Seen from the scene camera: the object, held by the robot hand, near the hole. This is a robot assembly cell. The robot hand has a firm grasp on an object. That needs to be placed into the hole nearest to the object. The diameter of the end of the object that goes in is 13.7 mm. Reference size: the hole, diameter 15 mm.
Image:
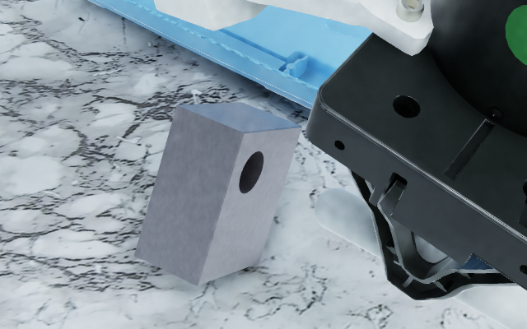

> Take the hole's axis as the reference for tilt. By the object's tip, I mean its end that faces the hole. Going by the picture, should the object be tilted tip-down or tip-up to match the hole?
tip-down

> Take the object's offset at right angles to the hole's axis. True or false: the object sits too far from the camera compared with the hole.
False
